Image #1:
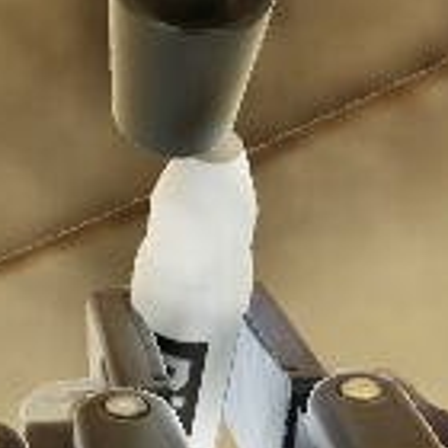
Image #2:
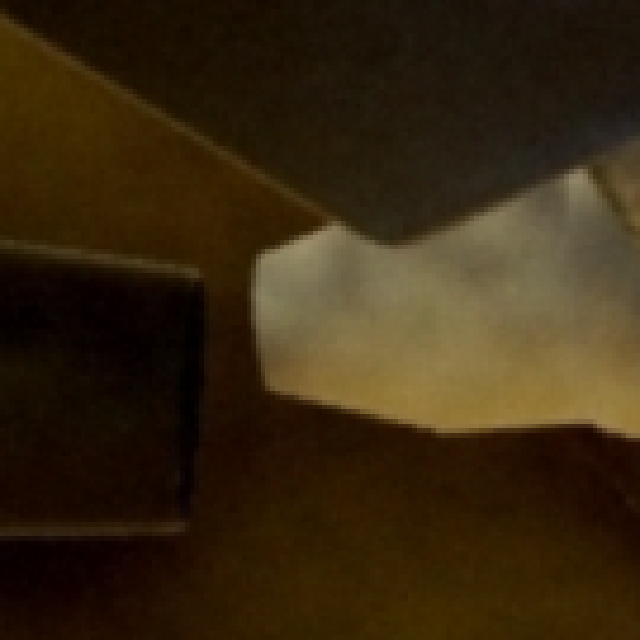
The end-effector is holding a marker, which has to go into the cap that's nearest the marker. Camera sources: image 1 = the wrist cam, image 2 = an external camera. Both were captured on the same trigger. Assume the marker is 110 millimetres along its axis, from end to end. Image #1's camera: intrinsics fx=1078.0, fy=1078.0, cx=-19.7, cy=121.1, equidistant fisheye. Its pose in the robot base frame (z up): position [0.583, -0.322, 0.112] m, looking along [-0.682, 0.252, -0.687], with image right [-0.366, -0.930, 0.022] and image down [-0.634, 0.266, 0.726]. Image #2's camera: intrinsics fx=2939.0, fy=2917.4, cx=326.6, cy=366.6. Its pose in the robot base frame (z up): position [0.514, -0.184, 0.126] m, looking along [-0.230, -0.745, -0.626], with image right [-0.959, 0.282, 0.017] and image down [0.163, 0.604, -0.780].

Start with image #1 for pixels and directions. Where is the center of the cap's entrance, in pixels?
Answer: (173, 113)
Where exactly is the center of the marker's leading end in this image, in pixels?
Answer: (212, 144)
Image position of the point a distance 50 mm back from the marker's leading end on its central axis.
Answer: (174, 391)
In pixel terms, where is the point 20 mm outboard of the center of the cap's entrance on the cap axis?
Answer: (157, 211)
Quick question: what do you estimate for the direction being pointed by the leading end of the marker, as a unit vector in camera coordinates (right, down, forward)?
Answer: [-0.02, -0.80, -0.60]
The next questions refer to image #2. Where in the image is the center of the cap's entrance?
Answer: (186, 400)
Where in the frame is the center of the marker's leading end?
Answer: (266, 323)
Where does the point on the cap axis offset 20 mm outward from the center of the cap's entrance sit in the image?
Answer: (533, 421)
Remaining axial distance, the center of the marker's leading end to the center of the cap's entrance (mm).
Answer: 4.2 mm
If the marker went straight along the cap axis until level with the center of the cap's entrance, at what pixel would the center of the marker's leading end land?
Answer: (195, 318)
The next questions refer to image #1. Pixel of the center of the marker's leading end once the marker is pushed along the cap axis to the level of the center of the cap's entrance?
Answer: (217, 122)
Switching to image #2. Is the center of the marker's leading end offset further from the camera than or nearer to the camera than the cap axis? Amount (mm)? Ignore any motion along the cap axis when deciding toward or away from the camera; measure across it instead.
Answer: further, 3.2 mm
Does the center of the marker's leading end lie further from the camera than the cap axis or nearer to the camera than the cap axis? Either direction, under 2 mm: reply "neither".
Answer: further
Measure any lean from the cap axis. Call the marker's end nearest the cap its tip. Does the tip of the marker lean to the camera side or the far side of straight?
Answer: It leans to the far side, by 7.0°.
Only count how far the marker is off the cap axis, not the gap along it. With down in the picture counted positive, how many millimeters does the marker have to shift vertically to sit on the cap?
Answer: 4.8 mm
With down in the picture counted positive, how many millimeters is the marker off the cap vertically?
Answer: -4.8 mm
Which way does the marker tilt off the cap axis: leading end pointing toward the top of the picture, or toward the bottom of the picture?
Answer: down
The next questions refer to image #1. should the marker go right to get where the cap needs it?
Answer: no
